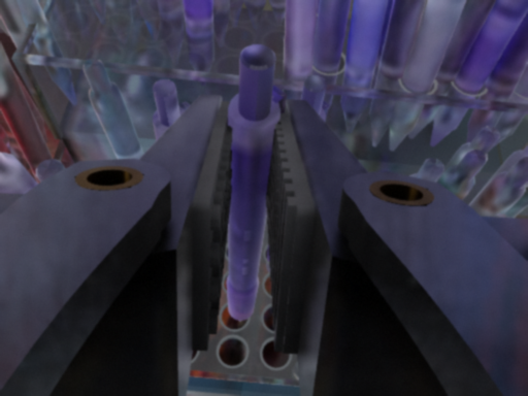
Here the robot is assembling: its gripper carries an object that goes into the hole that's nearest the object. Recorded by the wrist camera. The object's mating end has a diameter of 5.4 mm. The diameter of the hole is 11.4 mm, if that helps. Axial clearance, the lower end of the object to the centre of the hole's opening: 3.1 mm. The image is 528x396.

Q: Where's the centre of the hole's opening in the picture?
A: [234, 315]
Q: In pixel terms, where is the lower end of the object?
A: [240, 319]
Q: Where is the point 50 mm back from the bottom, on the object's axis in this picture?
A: [243, 275]
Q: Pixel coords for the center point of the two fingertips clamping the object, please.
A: [251, 153]
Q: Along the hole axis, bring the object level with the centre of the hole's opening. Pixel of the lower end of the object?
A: [240, 321]
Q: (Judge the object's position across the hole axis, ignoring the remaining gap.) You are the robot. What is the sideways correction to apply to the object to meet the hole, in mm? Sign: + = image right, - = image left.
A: -2 mm
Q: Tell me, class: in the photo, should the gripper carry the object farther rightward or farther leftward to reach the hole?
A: It should carry it farther leftward.
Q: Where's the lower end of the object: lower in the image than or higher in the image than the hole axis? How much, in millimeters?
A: Lower, 2 mm
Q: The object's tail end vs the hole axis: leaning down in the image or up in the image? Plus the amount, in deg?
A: Up, 2°
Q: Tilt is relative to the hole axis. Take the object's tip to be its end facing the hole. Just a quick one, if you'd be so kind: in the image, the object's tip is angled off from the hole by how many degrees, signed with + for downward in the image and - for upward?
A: +2°
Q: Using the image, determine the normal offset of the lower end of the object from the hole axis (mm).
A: 3 mm
